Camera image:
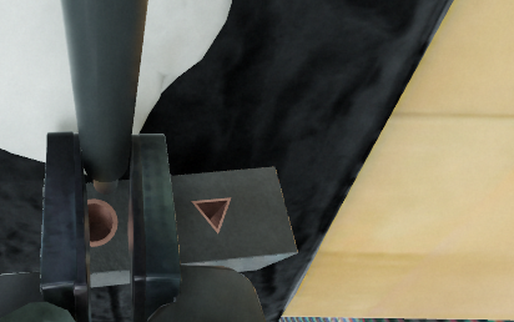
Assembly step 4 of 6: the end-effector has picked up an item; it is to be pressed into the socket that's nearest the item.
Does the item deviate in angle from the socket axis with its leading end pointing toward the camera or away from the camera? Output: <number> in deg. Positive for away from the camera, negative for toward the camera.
-1.0
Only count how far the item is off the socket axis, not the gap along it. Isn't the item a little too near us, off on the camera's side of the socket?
No
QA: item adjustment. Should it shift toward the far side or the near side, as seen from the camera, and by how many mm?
Near side, 4.8 mm
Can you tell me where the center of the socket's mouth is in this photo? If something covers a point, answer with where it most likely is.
[93, 222]
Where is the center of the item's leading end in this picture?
[105, 182]
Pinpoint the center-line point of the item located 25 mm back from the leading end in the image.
[105, 134]
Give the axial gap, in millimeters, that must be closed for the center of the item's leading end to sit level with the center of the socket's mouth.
Hard to tell from nearly end-on: roughly 13 to 26 mm. A side view would help.
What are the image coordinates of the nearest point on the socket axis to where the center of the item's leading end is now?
[90, 202]
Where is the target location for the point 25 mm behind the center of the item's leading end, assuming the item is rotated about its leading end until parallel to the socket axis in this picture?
[104, 136]
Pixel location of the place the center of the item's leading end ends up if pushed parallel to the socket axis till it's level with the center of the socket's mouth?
[105, 205]
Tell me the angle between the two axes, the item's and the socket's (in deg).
1.1
